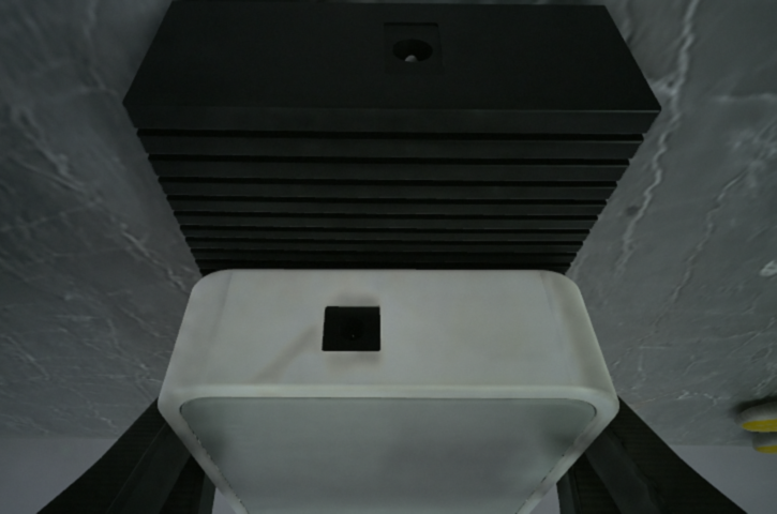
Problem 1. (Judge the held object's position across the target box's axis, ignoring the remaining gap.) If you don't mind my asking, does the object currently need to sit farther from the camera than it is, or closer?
closer
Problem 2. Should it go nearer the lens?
Yes
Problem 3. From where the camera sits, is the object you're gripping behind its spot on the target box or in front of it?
Behind
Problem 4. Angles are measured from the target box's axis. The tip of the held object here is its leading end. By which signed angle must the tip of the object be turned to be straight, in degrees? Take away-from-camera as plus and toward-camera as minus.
-5°
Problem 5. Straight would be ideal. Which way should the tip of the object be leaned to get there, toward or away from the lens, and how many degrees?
Toward the lens, 5°
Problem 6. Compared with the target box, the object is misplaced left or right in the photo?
Right
